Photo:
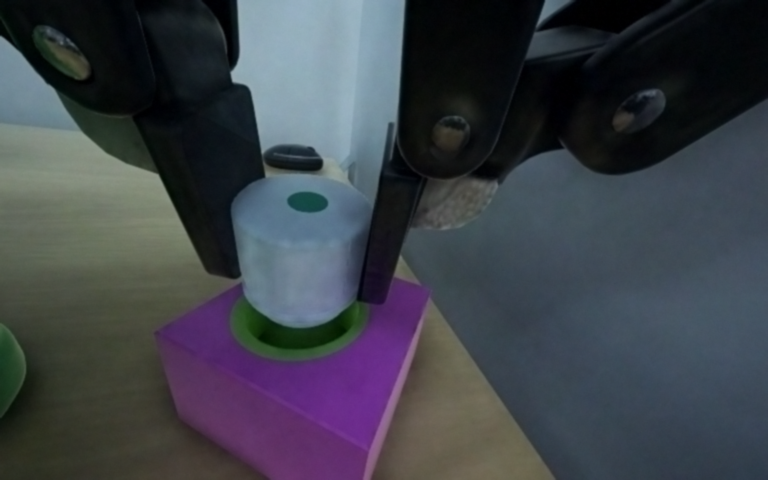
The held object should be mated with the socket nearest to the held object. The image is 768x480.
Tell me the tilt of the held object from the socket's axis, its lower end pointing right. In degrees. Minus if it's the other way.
0.0
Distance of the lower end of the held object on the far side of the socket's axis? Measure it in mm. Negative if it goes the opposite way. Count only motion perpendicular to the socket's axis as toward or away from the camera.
0.6
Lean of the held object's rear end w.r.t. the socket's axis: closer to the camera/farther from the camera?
Closer
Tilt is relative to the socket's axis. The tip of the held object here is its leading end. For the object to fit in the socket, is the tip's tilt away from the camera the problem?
Yes
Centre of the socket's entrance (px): (305, 305)
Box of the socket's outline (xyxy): [243, 276, 358, 349]
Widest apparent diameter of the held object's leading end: 94 px
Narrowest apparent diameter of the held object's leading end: 70 px
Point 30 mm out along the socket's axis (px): (307, 208)
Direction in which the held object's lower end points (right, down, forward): [-0.20, 0.78, 0.60]
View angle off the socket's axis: 50.5°
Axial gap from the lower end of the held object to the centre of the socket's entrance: 5.7 mm
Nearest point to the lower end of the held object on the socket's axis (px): (305, 289)
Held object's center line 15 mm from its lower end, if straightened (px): (307, 241)
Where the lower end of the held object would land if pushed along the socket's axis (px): (305, 304)
